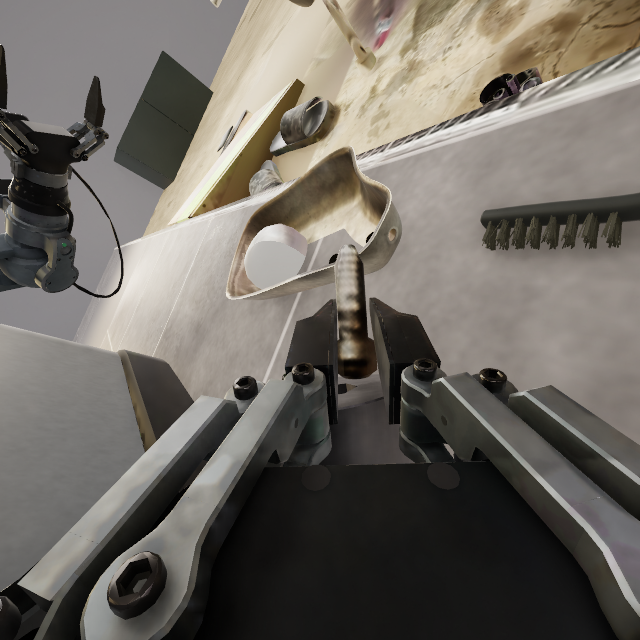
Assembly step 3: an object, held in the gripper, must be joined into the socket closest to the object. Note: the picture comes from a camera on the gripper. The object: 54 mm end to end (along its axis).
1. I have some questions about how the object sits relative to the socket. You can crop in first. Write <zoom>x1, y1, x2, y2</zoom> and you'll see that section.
<zoom>240, 200, 480, 440</zoom>
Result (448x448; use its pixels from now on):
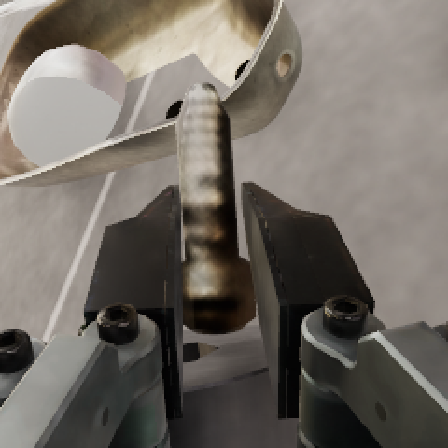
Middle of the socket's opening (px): (172, 354)
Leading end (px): (216, 329)
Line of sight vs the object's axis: 75°
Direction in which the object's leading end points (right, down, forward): [0.07, 0.99, 0.07]
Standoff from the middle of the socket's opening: 4.3 mm
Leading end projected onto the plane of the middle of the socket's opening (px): (219, 348)
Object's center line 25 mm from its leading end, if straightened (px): (198, 219)
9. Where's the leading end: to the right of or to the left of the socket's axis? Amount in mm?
10.8 mm right
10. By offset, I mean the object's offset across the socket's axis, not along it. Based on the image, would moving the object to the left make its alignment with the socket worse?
No
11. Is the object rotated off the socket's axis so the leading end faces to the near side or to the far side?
Far side
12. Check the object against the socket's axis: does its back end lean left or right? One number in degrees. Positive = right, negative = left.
+5
